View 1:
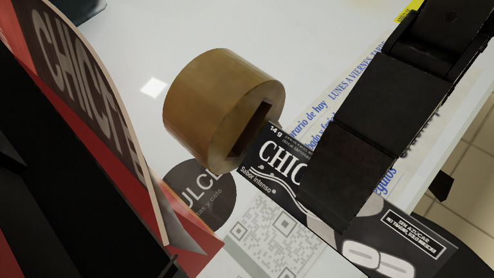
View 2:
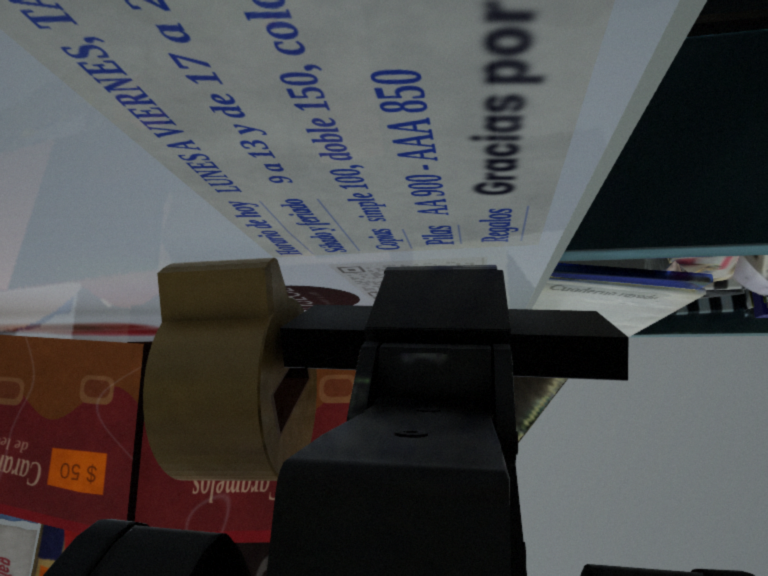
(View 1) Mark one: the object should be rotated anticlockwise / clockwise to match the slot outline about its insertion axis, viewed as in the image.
anticlockwise
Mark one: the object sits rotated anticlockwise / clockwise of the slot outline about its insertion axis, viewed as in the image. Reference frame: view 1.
clockwise
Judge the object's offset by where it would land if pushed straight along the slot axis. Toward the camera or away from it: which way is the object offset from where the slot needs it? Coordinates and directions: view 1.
Away
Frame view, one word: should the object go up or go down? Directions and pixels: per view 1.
up
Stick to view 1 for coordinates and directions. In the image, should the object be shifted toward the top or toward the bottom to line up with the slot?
Toward the top
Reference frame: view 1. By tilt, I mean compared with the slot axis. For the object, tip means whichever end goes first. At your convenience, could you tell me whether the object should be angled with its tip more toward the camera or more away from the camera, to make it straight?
Toward
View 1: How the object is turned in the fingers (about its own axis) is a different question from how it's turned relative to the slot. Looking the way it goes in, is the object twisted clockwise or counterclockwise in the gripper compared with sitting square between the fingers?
It's twisted clockwise in the gripper.
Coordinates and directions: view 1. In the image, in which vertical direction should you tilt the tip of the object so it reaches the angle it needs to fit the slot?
Up
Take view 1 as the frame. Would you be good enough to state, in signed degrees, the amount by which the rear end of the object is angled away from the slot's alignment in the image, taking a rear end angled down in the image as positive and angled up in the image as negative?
-2.0°
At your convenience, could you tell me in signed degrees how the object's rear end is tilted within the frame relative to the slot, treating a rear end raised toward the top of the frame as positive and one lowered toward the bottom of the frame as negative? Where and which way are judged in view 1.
+2.0°
